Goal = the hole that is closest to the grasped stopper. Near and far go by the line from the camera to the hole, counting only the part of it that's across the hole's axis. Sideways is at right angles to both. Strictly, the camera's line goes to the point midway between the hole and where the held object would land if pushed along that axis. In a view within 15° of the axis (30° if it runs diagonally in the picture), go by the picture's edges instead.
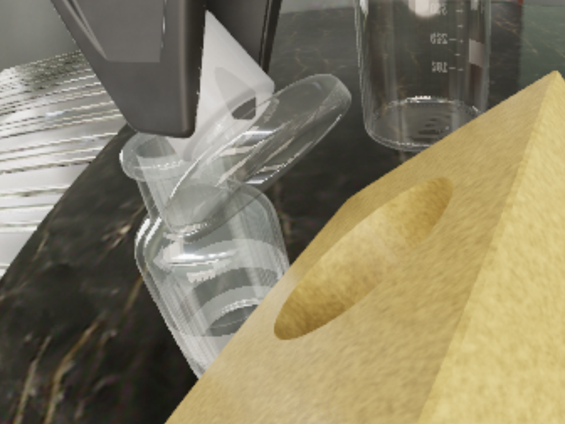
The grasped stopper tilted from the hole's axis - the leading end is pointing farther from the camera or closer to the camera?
Closer
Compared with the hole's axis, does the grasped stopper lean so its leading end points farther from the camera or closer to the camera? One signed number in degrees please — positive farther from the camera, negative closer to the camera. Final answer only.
-6.4
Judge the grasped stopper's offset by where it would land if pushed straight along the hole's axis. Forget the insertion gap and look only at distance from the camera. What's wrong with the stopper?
Too far from the camera.
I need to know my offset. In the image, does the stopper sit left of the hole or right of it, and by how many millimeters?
Left of it, 2.5 mm
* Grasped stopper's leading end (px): (270,173)
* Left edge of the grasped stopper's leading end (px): (189,247)
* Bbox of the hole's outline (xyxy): [273, 177, 453, 339]
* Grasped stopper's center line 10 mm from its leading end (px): (234,129)
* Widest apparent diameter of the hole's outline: 235 px
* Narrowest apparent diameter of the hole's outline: 60 px
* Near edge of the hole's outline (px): (385,279)
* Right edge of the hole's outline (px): (443,177)
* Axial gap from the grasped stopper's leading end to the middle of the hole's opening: 19.9 mm
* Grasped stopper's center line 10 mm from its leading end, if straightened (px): (232,128)
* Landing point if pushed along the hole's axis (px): (345,260)
